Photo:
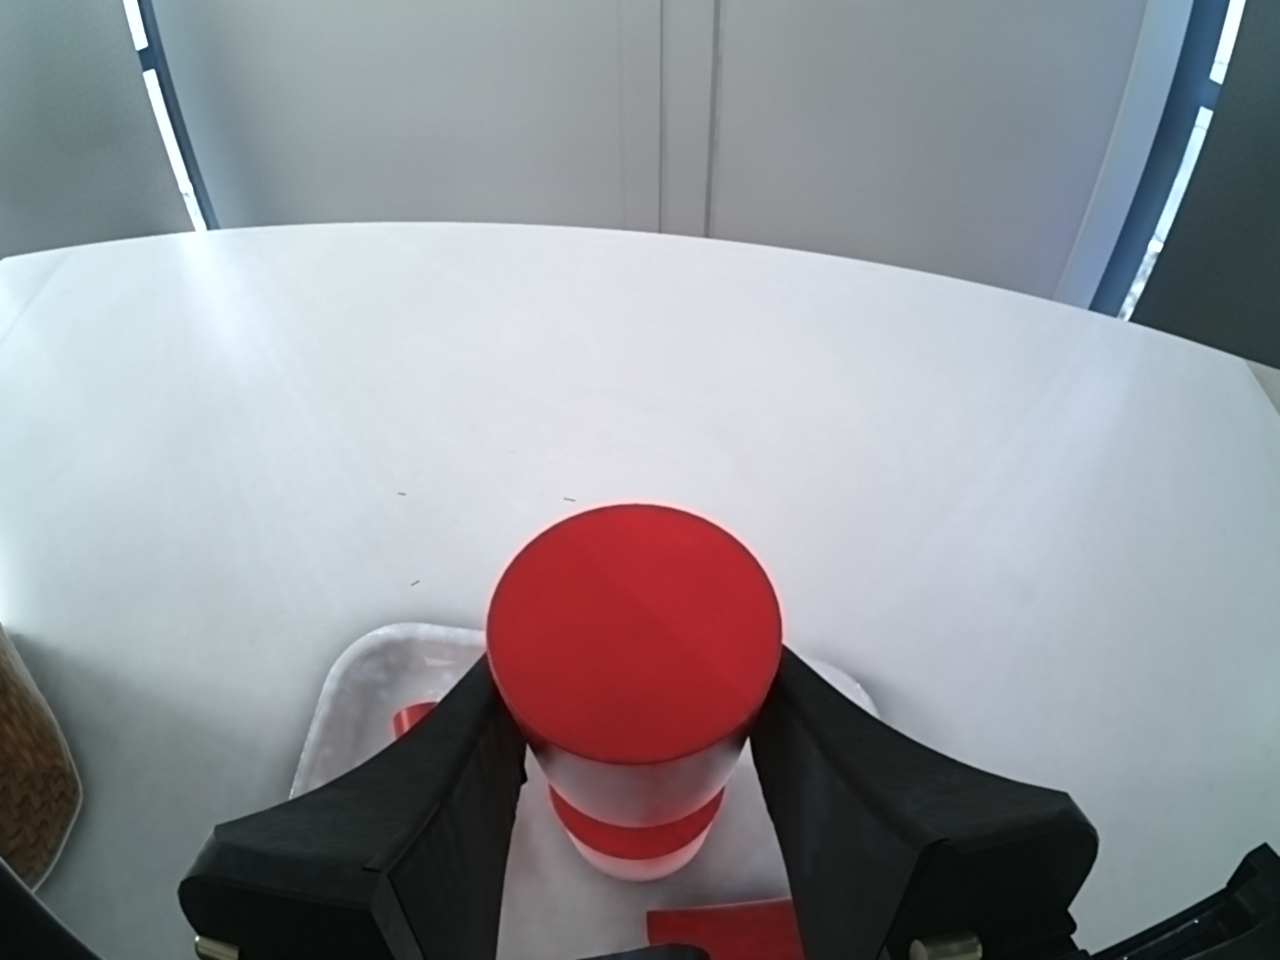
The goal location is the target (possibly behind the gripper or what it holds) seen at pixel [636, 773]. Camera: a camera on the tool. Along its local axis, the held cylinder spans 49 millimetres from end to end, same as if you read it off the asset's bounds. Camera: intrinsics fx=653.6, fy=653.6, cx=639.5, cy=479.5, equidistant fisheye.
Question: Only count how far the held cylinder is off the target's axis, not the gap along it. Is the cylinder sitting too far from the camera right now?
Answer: Yes

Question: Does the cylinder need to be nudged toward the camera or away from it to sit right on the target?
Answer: Toward it

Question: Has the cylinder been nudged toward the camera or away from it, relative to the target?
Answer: Away from it

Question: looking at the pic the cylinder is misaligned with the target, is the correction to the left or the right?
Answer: to the left

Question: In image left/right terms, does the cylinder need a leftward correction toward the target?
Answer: Yes
